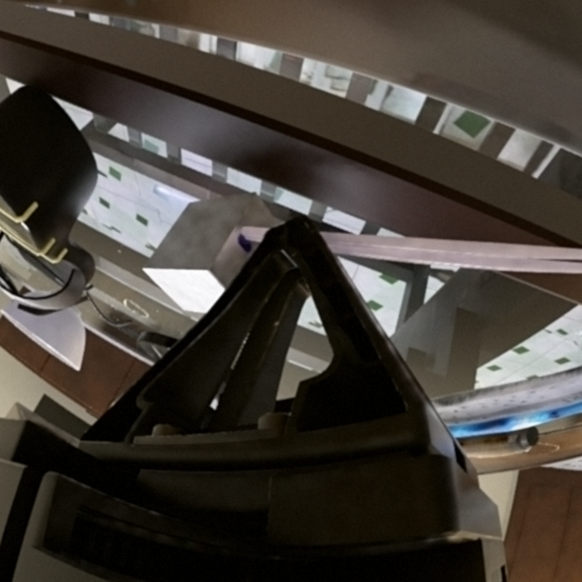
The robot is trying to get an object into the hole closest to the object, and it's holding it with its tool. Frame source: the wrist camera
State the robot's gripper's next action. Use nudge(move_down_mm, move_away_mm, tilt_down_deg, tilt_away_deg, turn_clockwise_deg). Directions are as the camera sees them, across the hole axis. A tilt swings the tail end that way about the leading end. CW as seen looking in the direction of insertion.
nudge(3.4, 0.0, -7, 10, 0)
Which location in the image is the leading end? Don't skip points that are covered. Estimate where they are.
(246, 233)
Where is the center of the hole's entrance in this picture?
(245, 243)
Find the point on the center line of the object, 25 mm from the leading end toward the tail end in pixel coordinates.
(300, 239)
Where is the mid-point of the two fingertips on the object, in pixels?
(299, 238)
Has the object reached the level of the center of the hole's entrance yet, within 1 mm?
yes
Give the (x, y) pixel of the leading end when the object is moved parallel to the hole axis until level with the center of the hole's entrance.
(244, 233)
